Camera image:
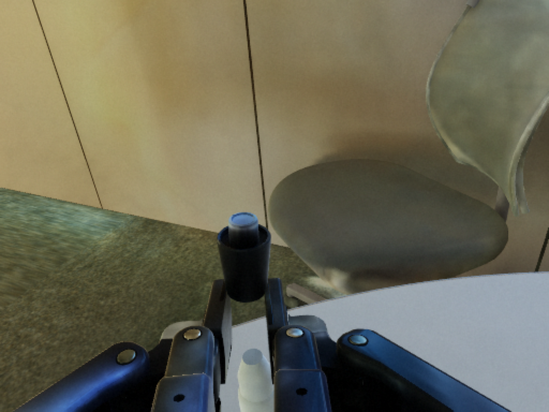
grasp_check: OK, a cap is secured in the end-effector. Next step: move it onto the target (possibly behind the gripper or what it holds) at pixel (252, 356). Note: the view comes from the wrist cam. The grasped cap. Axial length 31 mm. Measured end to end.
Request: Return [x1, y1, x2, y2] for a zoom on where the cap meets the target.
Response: [160, 150, 400, 390]
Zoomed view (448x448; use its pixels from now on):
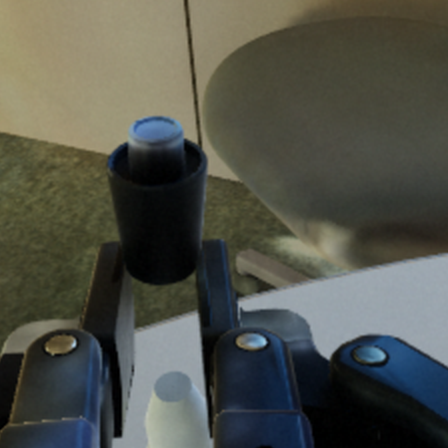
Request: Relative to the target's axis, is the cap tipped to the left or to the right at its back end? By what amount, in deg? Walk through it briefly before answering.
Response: Lower end at [162, 260]
30 mm back along its center line: [155, 130]
If it were straight, that would be at [143, 134]
The difference has a component of 12.4 px to the right
At about 5.5 px/mm, that's 12.4 / 5.5 = 2.3 mm
Its back end leans asin(2.3 / 30) = 4° that way, so its lower end points to the left
Answer: right, 4°
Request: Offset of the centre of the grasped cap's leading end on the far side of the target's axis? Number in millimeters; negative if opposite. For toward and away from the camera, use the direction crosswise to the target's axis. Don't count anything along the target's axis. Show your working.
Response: Lower end at [162, 260], target at [172, 386]
Gap along the axis ≈ 28.7 mm
Pushed straight on, it lands at [176, 359]
Its miss has a component of 26.2 px further from the camera
Scale that way ≈ 3.7 px/mm
Offset = 26.2 / 3.7 = 7.1 mm
Answer: +7.1
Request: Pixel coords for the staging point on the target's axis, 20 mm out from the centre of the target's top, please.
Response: [162, 318]
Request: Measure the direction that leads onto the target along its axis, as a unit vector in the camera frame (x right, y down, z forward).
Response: [0.08, 0.86, 0.51]
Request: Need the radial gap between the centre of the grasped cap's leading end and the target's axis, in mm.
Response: 7.3 mm
